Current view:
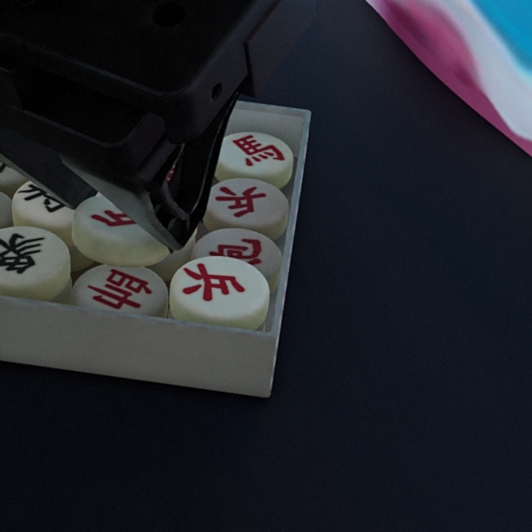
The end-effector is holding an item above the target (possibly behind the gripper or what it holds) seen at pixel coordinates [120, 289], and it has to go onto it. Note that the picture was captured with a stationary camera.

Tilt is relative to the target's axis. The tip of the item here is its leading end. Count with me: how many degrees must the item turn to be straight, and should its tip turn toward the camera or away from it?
7 degrees, away from the camera.
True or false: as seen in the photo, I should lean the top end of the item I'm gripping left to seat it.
True
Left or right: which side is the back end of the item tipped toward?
Right
